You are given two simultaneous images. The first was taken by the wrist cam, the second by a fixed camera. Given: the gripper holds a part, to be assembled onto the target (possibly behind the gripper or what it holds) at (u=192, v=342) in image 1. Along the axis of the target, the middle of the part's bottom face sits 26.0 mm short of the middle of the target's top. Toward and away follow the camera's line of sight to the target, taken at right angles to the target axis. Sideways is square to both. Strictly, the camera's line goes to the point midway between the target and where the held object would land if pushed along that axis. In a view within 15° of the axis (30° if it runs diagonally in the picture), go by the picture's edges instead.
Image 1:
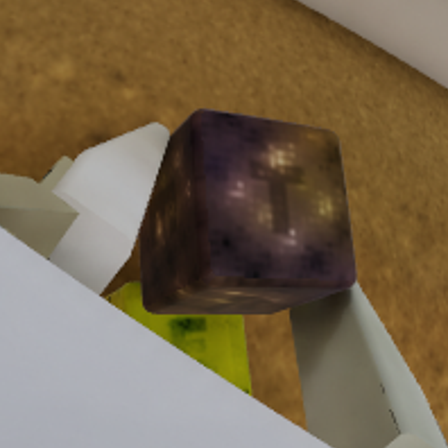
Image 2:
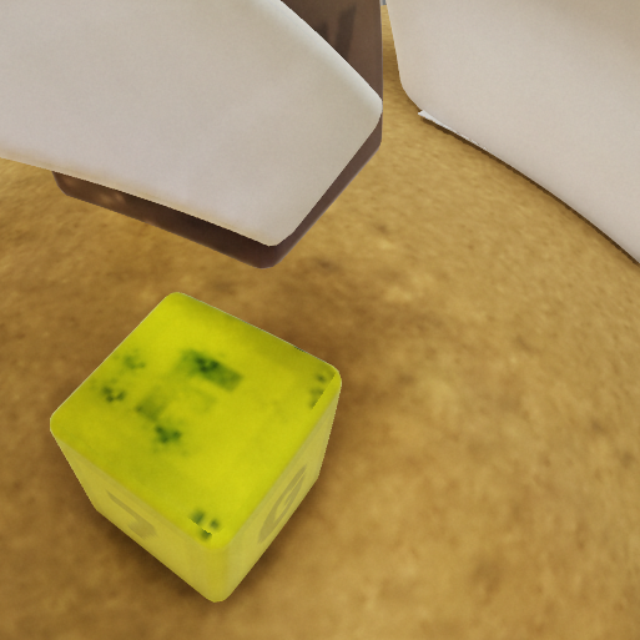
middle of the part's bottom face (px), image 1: (205, 243)
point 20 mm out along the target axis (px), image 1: (224, 332)
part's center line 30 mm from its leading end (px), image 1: (265, 206)
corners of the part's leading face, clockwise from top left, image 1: (134, 169), (261, 182), (273, 314), (140, 314)
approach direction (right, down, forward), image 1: [-0.48, 0.22, 0.85]
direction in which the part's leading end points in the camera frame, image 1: [-0.48, 0.22, 0.85]
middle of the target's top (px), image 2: (194, 392)
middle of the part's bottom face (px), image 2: (225, 168)
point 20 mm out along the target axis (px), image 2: (178, 300)
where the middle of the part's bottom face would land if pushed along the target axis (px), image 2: (239, 294)
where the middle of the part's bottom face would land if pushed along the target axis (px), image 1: (166, 267)
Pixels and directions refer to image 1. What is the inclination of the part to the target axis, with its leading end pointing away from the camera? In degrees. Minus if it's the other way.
0
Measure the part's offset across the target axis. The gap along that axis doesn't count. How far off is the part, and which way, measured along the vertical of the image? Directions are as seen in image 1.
22.3 mm toward the top
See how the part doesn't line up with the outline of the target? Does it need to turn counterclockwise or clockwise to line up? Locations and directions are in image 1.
counterclockwise
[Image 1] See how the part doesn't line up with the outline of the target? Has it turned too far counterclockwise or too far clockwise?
clockwise
